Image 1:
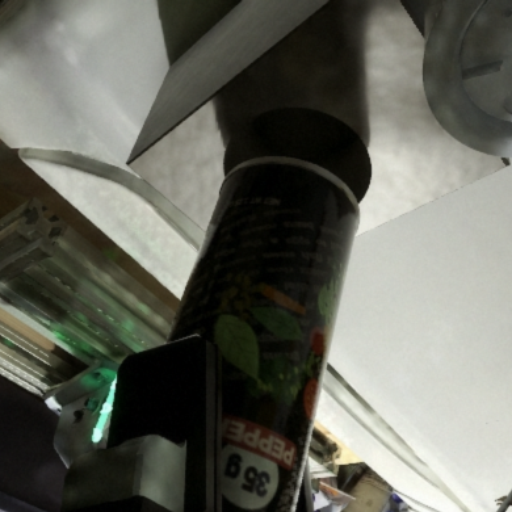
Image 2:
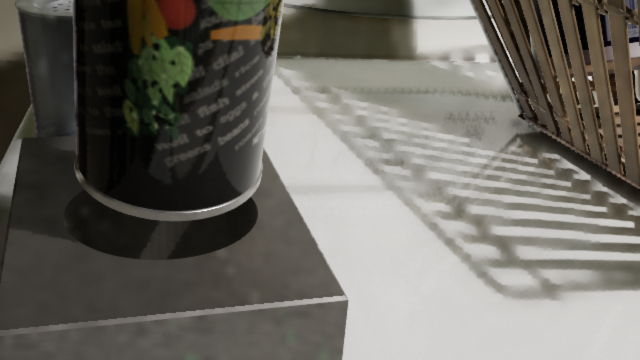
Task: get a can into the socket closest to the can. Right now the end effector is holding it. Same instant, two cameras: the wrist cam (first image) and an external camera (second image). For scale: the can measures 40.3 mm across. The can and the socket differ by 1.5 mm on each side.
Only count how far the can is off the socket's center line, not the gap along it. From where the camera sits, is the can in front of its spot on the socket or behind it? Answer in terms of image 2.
in front
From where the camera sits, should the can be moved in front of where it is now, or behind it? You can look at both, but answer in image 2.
behind
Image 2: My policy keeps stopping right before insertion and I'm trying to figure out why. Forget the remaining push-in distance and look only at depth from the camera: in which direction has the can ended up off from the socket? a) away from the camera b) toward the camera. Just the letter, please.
b
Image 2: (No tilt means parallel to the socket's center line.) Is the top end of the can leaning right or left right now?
Right
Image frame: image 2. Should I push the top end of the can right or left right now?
Left
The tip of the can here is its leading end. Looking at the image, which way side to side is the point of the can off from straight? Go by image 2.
Left
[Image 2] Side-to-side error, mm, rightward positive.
2 mm
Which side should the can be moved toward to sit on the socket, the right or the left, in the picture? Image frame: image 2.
left
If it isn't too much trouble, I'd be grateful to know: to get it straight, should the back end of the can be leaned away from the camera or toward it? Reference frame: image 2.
Away
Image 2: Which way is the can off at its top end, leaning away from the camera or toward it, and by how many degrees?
Toward the camera, 10°
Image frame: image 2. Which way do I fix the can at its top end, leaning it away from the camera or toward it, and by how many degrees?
Away from the camera, 10°
